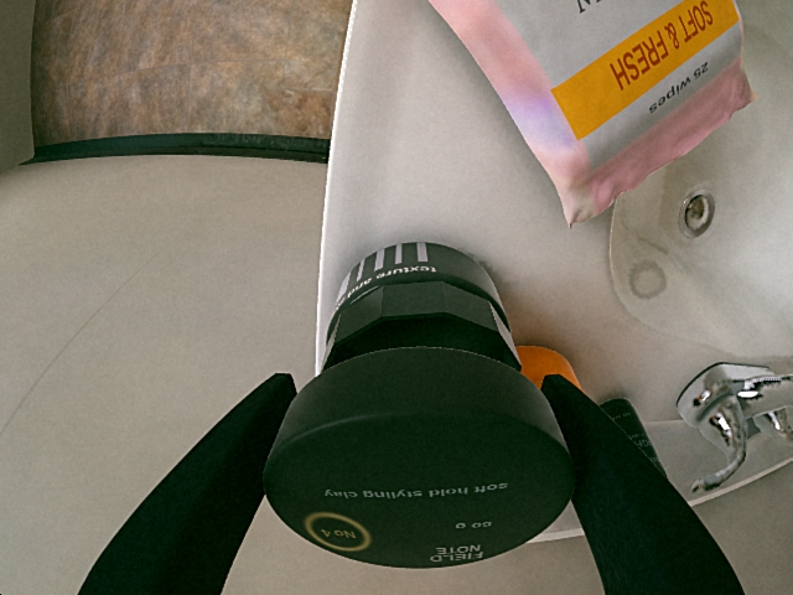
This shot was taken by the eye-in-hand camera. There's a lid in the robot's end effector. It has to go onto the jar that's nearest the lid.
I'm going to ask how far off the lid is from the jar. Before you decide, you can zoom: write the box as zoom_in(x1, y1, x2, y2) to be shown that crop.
zoom_in(220, 185, 630, 595)
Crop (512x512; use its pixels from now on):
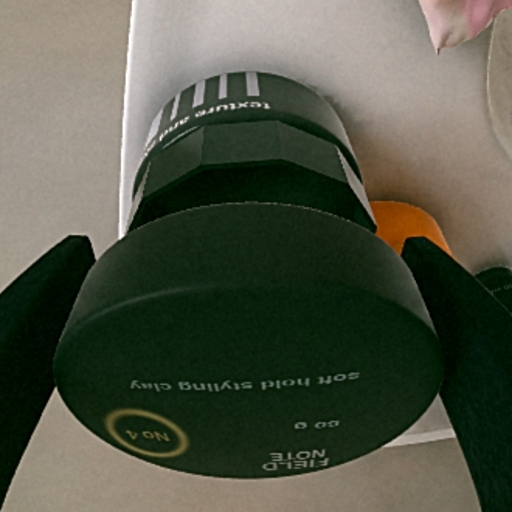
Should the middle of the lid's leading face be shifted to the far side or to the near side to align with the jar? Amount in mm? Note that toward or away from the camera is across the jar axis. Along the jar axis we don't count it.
3.2 mm to the far side
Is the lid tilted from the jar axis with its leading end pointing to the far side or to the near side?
Far side
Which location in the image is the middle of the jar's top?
(250, 261)
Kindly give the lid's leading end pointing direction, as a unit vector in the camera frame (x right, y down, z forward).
[0.05, -0.43, 0.90]
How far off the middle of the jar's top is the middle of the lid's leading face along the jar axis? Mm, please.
25.3 mm
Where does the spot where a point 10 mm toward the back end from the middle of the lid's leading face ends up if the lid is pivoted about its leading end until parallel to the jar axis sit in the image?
(249, 380)
